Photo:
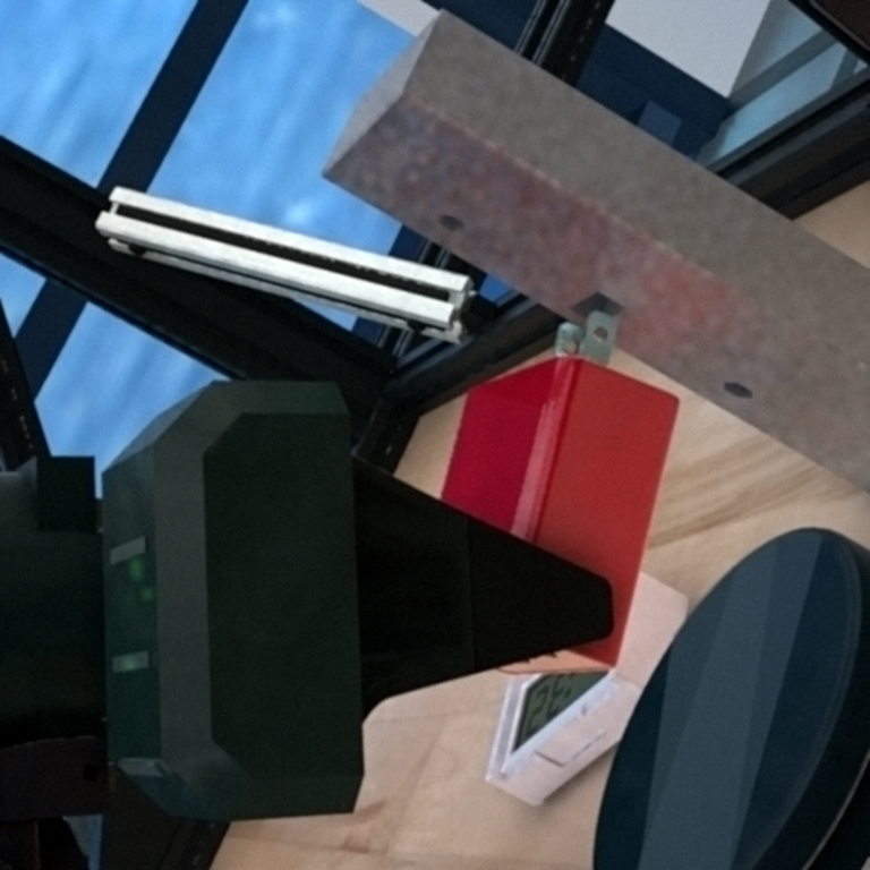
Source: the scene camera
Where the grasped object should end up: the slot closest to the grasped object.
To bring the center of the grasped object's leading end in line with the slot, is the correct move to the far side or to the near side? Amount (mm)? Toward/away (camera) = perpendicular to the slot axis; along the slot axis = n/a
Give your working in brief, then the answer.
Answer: Leading end at [589, 320], slot at [597, 308]
Gap along the axis ≈ 3.2 mm
Pushed straight in, it lands at [595, 307]
Its miss has a component of 0.1 px to the near side
Scale that way ≈ 1.94 px/mm
Offset = 0.1 / 1.94 = 0.1 mm
=> 0.1 mm to the far side
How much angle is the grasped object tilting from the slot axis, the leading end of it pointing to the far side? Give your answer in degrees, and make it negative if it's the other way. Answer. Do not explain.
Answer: -4
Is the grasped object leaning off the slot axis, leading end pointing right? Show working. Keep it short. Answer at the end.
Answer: Leading end at [589, 320]
30 mm back along its center line: [554, 459]
If it were straight, that would be at [533, 448]
The difference has a component of 23.6 px right
At about 5.03 px/mm, that's 23.6 / 5.03 = 4.7 mm
Its tail end leans asin(4.7 / 30) = 9° that way, so its leading end points left
=> No
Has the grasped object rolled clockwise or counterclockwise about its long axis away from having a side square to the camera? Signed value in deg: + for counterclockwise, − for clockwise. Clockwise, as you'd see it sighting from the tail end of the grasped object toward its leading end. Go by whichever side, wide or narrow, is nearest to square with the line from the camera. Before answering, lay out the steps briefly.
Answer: Across its leading end, its midline runs from [576, 315] to [602, 326]
Square to the camera, that would run from [574, 316] to [604, 324]
So it's rolled about 24° clockwise
=> -24
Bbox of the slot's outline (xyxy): [568, 291, 627, 325]
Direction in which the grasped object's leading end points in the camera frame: [0.25, -0.93, 0.25]
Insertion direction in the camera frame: [0.40, -0.86, 0.31]
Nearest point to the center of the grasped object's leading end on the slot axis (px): [591, 321]
